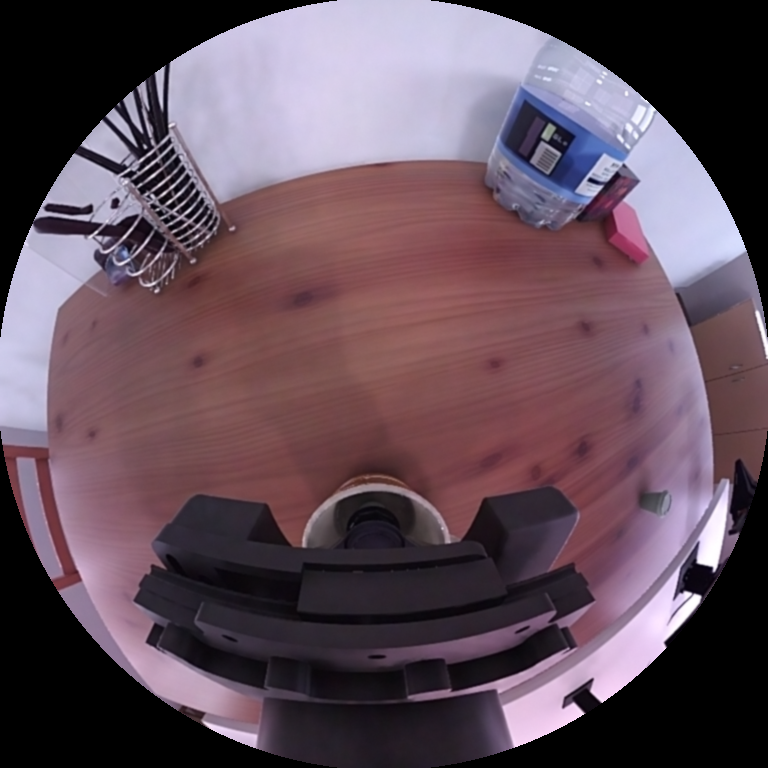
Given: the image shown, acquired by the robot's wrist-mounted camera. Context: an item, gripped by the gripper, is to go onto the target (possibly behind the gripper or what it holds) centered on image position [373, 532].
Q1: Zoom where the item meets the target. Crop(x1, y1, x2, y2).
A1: crop(320, 490, 420, 590)
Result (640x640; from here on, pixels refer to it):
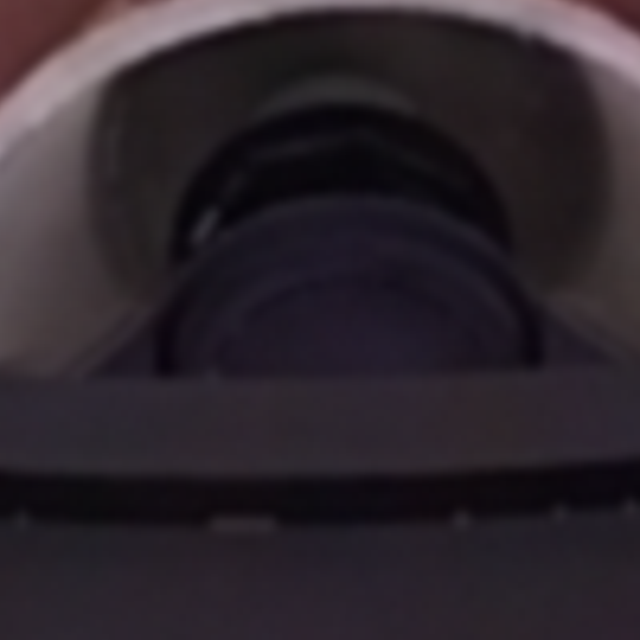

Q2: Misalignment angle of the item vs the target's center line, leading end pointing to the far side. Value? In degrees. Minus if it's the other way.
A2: -5

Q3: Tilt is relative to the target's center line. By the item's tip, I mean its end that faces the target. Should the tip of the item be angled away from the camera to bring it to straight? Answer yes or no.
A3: yes

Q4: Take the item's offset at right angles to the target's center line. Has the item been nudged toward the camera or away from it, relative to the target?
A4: Away from it

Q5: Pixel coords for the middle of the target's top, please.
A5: (341, 274)

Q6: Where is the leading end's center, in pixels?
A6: (349, 365)

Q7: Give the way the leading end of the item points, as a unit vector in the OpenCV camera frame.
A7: [-0.06, 0.09, 0.99]

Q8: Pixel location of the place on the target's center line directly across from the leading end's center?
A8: (344, 340)

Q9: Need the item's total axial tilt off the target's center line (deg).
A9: 5°
